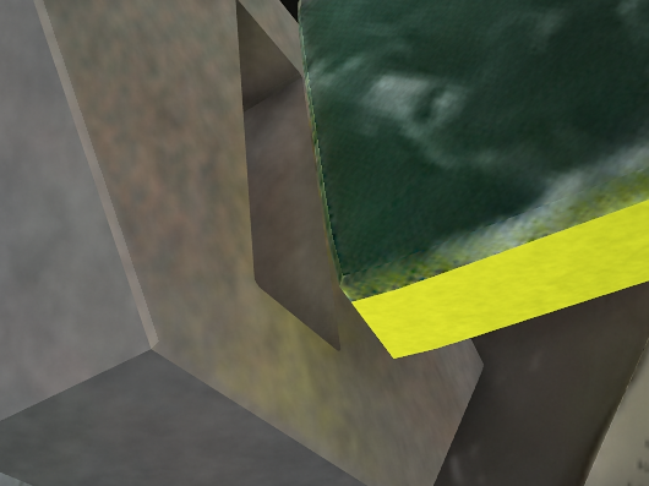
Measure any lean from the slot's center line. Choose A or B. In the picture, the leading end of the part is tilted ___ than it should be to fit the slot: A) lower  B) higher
B

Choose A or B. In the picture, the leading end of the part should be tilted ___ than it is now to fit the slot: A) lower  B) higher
A

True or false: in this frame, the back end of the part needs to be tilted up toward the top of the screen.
True

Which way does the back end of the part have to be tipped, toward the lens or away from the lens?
Toward the lens

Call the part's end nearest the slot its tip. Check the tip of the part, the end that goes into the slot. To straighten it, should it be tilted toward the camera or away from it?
Away from it

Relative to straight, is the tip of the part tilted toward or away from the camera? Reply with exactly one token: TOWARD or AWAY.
TOWARD

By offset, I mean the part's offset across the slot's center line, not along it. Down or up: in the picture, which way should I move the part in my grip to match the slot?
up

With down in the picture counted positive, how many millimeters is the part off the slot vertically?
5.7 mm

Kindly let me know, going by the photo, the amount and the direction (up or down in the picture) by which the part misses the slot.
Down, 5.7 mm

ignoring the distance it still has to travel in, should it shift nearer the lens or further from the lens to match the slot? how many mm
further from the lens, 3.4 mm

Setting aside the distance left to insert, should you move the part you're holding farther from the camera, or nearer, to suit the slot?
Farther

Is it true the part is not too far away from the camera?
Yes
